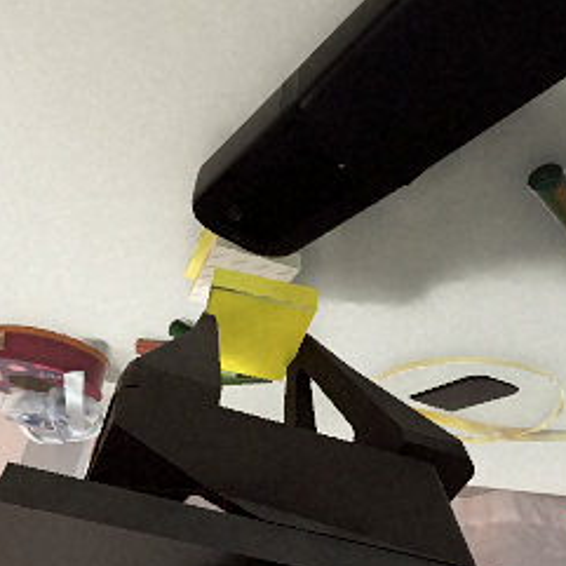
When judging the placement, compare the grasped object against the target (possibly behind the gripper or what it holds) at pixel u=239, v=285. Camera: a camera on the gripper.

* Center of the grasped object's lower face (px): (252, 320)
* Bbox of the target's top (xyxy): [188, 244, 299, 318]
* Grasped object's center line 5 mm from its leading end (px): (251, 330)
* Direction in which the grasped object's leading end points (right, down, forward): [0.10, -0.69, 0.71]
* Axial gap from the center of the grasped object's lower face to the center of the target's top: 26.7 mm
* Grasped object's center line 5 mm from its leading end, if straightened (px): (251, 332)
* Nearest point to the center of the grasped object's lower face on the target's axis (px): (231, 341)
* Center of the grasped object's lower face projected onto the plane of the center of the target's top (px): (260, 260)

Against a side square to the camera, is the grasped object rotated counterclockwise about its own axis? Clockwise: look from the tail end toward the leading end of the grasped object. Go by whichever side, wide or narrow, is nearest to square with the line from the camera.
No

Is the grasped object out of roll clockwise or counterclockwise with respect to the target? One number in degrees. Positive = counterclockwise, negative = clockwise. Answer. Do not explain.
+9

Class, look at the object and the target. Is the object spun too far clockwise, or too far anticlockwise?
anticlockwise

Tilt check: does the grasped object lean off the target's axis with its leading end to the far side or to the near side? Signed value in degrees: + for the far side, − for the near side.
+11

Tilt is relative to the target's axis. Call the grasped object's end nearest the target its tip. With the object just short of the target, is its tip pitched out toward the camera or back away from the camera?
Back away from the camera

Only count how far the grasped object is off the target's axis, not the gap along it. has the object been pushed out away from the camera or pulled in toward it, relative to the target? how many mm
pulled in toward the camera, 21.6 mm

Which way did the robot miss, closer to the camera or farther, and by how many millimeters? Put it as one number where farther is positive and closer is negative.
-21.6 mm

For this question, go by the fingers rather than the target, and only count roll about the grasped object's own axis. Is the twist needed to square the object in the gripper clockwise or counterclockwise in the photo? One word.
clockwise

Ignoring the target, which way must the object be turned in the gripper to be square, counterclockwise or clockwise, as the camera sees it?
It must be turned clockwise in the gripper.
